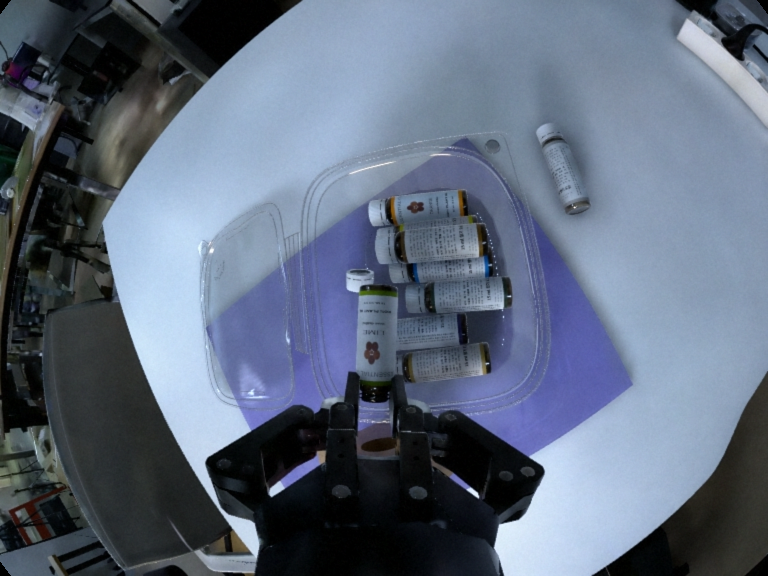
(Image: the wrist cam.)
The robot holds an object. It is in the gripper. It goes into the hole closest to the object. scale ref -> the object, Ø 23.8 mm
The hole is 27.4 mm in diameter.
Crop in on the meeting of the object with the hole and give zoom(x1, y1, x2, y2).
zoom(240, 220, 540, 520)
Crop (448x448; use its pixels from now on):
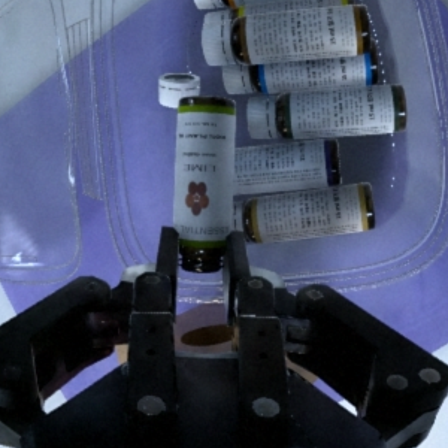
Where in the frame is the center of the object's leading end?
[200, 268]
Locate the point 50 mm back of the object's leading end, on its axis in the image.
[205, 147]
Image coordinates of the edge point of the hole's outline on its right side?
[243, 329]
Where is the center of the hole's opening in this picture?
[211, 334]
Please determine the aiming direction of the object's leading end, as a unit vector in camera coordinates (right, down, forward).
[-0.04, 0.99, -0.12]
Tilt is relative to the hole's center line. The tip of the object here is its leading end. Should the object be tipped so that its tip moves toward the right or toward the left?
Its tip should move toward the right.
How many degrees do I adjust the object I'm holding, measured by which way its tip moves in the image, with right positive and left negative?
11°
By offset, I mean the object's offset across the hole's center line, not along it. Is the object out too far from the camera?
No
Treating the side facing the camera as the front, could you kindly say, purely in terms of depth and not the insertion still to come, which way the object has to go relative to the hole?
Toward the back
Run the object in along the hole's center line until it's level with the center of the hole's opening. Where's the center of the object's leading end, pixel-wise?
[212, 337]
